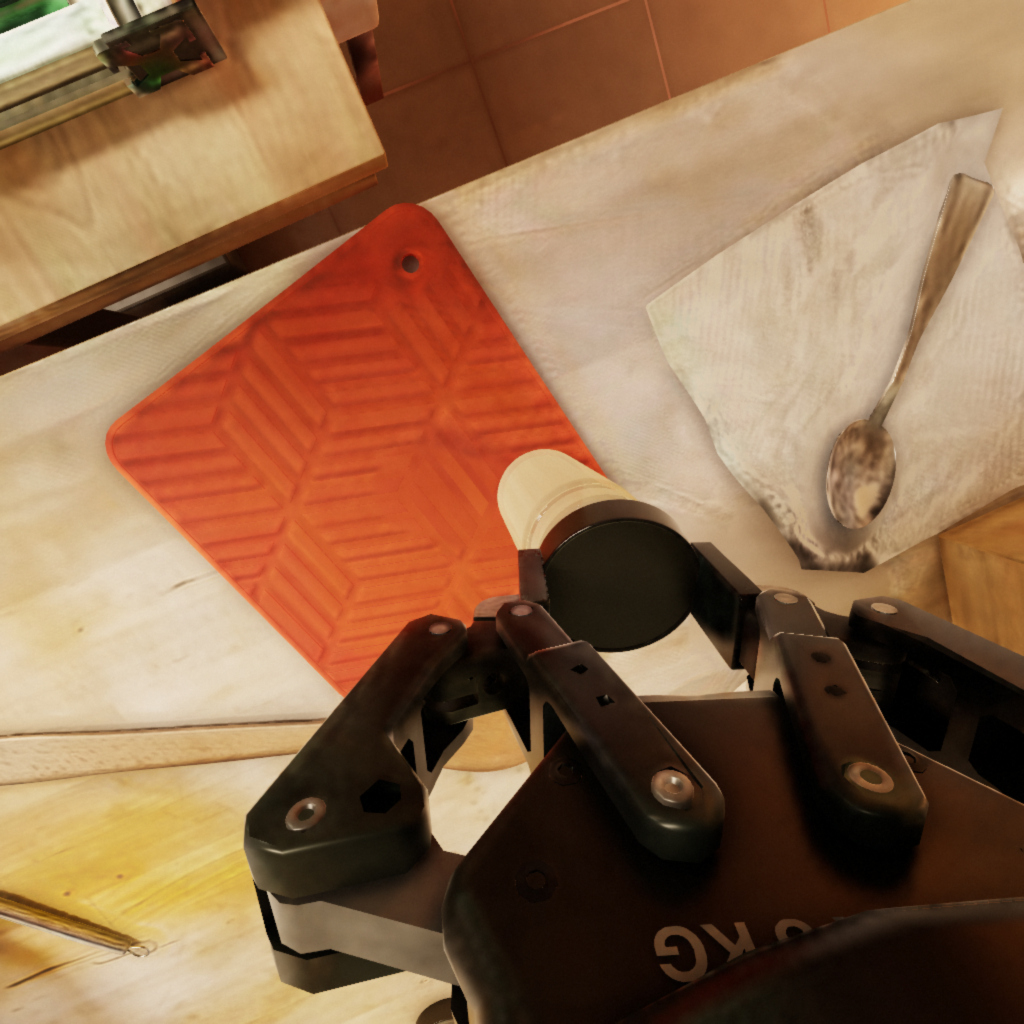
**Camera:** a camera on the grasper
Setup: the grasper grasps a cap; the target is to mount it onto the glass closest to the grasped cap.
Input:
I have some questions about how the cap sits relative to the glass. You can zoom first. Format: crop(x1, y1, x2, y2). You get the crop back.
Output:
crop(480, 420, 760, 700)
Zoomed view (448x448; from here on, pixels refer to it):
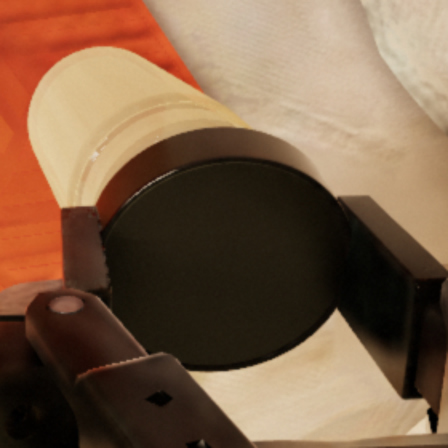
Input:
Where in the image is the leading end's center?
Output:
(210, 237)
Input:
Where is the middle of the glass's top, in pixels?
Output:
(195, 223)
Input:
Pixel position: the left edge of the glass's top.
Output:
(88, 229)
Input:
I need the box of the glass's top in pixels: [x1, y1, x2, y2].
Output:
[88, 118, 297, 322]
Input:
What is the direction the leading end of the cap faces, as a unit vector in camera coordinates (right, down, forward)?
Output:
[-0.02, -0.46, 0.89]
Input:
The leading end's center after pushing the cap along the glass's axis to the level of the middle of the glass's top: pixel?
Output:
(199, 224)
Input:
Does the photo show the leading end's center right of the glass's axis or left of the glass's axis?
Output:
Right
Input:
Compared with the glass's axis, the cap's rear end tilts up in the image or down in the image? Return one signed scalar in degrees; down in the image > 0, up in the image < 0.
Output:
+13
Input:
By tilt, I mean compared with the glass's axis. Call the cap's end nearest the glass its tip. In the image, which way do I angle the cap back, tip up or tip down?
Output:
Tip down
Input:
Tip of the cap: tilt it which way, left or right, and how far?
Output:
6° to the left
